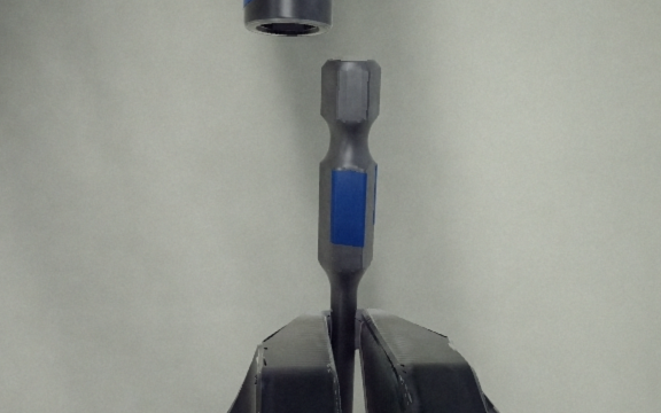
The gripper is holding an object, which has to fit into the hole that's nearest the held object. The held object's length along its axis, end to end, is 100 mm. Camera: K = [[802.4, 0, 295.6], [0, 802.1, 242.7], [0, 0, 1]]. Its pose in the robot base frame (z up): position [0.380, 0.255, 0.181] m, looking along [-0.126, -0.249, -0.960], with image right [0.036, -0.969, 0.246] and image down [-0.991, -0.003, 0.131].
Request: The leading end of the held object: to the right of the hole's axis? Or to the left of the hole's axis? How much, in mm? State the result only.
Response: Right, 7.5 mm

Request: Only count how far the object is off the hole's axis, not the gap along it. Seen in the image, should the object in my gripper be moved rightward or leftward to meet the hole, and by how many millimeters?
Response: Leftward, 7.5 mm

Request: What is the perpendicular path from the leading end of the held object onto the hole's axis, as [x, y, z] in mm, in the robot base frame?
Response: [0.0, 7.7, -0.5]

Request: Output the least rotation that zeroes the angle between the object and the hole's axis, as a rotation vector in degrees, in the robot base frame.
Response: [0, 14, -5]

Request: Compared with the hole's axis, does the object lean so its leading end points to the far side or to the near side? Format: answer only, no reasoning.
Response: Near side

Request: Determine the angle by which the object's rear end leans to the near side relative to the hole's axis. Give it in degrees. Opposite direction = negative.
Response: -15

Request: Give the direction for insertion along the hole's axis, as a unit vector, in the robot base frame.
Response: [1.00, 0.00, -0.04]

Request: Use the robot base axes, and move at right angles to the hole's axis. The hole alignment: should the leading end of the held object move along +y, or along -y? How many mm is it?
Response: +y, 7.7 mm

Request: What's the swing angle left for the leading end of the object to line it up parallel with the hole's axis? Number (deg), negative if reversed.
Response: 0

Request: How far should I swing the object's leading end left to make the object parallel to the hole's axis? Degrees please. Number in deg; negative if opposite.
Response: 0
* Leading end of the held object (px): [351, 58]
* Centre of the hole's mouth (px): [287, 29]
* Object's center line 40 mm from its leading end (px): [341, 360]
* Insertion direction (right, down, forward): [0.03, -1.00, -0.08]
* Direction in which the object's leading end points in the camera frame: [0.01, -0.94, -0.34]
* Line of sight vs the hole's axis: 80 degrees
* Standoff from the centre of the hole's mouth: 2.9 mm
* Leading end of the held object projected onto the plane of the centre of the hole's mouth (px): [352, 32]
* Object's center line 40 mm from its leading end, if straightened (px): [341, 391]
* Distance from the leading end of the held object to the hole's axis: 7.7 mm
